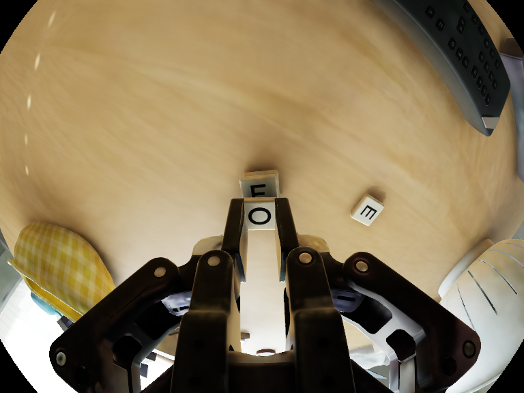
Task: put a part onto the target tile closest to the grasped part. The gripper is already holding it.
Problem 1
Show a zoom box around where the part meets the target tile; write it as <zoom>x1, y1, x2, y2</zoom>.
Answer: <zoom>220, 160, 320, 260</zoom>
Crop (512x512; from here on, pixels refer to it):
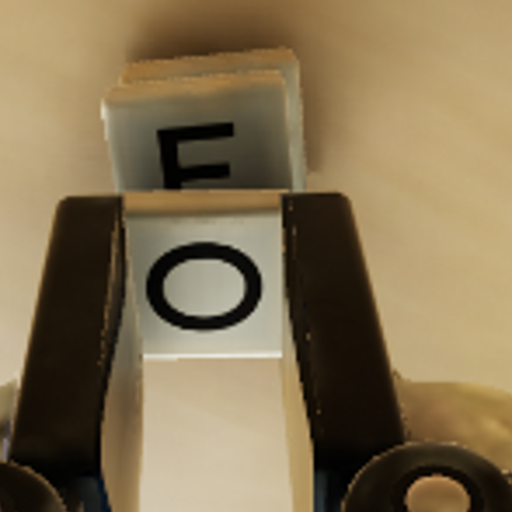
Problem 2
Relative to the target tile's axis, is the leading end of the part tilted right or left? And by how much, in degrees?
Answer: 0°
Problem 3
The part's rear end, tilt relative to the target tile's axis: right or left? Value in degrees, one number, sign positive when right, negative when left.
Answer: 0
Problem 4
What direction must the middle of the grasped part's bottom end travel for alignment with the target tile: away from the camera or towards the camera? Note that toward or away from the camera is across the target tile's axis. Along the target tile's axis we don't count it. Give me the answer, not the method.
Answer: Towards
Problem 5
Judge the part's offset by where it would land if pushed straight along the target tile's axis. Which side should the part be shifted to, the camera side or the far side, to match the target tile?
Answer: The camera side, 8.5 mm.
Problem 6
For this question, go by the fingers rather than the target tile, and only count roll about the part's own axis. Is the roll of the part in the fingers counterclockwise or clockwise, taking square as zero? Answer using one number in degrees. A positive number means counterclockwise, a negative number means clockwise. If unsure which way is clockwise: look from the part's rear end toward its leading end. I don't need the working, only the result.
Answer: -1
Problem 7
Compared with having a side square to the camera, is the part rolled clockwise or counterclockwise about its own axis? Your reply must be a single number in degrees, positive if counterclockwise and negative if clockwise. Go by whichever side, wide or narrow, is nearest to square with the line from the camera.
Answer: 0
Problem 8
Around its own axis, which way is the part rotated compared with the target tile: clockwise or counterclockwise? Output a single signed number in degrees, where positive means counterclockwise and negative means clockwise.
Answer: -5
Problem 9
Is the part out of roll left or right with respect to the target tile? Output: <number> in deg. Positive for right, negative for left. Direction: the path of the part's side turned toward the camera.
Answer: 5
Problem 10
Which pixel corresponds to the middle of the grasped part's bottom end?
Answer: [204, 266]
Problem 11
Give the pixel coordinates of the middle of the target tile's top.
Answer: [202, 173]
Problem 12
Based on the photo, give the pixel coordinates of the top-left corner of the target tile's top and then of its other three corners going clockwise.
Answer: [98, 100], [287, 81], [298, 241], [124, 258]
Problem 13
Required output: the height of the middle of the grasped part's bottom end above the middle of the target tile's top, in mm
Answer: 4.3 mm
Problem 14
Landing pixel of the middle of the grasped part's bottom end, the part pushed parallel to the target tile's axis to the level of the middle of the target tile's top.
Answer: [203, 243]
